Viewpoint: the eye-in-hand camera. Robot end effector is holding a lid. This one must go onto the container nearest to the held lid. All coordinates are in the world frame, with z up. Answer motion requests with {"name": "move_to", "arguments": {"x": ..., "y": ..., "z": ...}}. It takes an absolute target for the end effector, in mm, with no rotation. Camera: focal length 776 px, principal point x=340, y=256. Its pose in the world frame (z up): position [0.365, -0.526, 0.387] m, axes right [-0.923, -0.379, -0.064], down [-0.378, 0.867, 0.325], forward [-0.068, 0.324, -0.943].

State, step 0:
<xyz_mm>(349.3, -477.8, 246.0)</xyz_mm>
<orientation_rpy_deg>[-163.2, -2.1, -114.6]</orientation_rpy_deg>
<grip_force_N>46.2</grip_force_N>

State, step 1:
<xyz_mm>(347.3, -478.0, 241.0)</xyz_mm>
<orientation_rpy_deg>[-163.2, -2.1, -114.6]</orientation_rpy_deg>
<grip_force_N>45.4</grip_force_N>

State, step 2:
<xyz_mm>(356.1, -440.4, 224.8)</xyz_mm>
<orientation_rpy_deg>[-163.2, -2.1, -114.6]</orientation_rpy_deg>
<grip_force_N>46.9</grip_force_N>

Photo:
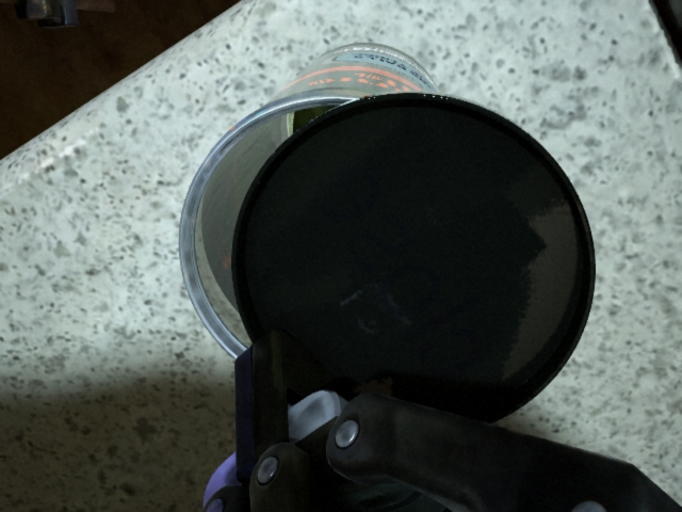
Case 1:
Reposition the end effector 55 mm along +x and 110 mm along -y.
{"name": "move_to", "arguments": {"x": 411.1, "y": -550.4, "z": 224.8}}

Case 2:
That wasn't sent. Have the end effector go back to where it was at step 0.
{"name": "move_to", "arguments": {"x": 349.3, "y": -477.8, "z": 246.0}}

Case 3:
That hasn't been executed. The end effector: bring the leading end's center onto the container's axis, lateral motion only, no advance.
{"name": "move_to", "arguments": {"x": 371.0, "y": -432.4, "z": 224.8}}
